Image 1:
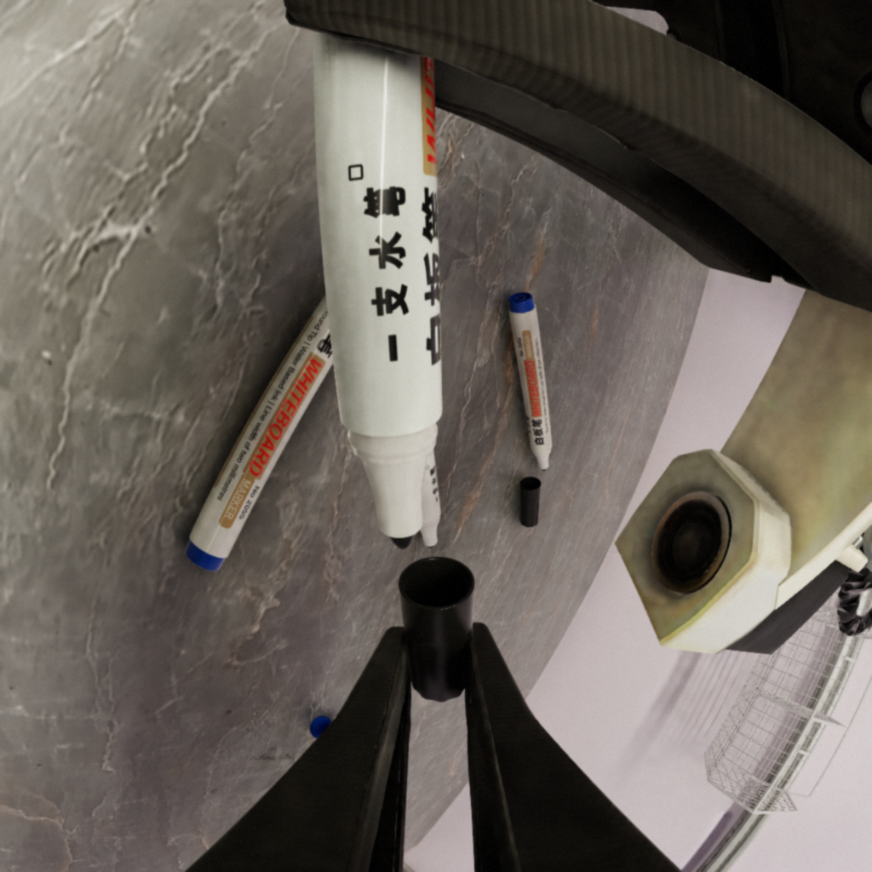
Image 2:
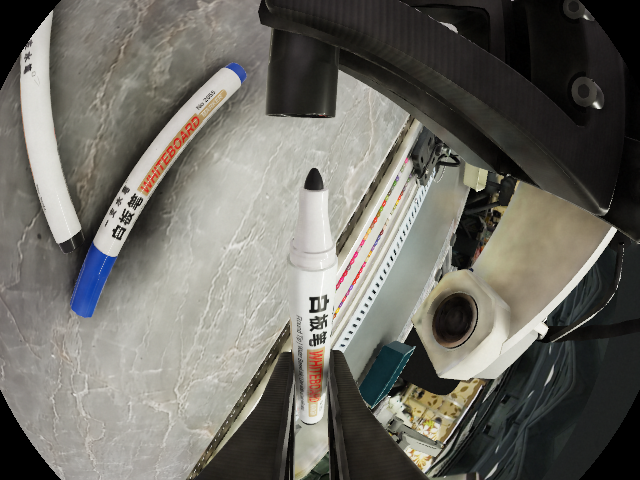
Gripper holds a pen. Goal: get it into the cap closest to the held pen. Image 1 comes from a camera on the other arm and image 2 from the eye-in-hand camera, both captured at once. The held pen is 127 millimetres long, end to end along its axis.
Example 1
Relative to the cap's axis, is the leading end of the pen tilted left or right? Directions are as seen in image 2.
left

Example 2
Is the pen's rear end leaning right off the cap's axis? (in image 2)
yes

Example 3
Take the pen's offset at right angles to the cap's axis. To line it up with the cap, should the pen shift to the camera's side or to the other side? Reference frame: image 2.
the camera's side

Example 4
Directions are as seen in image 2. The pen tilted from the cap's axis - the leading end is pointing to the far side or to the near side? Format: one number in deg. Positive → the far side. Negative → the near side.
0

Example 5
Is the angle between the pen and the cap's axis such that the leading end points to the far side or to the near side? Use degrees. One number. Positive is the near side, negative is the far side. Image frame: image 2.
0
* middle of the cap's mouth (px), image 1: (436, 581)
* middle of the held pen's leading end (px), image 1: (403, 547)
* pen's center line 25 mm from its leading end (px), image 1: (390, 405)
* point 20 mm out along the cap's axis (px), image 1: (433, 491)
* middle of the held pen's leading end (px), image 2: (314, 167)
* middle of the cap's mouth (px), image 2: (300, 116)
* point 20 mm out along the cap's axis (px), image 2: (296, 208)
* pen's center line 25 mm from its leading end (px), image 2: (312, 261)
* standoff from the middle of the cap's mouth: 11.5 mm
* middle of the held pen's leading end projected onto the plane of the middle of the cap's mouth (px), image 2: (317, 117)
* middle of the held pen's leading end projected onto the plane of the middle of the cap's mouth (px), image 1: (407, 595)

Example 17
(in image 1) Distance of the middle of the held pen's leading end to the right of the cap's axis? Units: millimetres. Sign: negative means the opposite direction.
-5.4
